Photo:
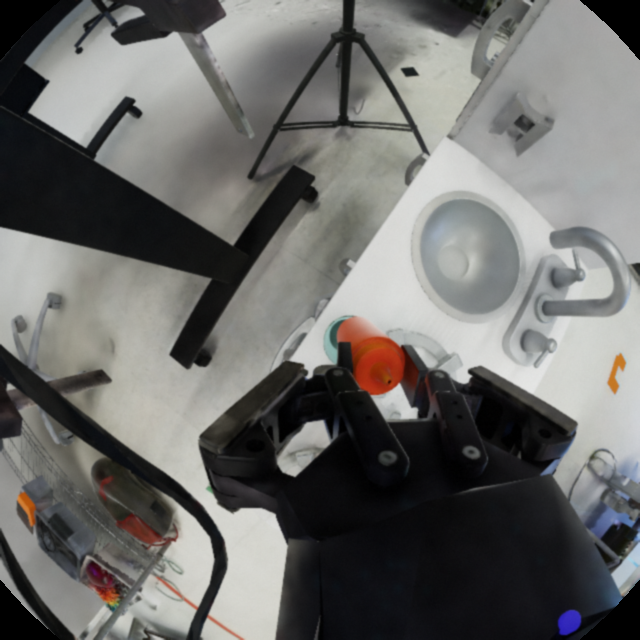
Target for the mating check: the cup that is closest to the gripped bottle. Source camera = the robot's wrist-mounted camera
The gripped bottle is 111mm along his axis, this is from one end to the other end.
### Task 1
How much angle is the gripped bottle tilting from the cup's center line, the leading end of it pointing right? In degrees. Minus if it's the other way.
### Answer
-3.1
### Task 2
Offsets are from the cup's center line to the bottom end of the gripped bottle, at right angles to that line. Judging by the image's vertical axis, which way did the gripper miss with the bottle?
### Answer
Up
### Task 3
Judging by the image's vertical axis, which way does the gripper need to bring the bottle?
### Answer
Down
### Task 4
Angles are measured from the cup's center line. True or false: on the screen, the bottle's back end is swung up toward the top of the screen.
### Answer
False
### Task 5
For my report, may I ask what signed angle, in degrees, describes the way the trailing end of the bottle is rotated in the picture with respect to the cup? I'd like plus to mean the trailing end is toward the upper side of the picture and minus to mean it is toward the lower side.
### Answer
-7.1°
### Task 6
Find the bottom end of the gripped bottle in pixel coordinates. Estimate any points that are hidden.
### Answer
x=356, y=336
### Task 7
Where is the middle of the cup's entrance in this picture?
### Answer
x=350, y=342
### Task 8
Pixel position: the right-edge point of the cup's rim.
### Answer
x=375, y=342
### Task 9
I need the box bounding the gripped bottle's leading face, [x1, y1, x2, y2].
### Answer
[336, 316, 376, 355]
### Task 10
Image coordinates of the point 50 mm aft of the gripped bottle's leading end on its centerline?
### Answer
x=366, y=351
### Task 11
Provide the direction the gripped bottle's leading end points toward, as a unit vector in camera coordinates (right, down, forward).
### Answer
[-0.02, -0.16, 0.99]
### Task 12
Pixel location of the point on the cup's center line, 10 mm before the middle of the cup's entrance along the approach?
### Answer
x=350, y=343
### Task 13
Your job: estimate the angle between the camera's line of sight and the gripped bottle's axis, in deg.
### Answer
14.8°
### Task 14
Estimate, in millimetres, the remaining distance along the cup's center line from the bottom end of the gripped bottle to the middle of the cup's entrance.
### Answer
Hard to tell when looking along the axis: probably 0 to 13 mm. A side view would help.
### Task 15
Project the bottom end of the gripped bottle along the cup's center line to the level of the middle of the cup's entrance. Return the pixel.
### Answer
x=356, y=335
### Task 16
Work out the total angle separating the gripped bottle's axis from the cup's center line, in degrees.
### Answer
7.8°
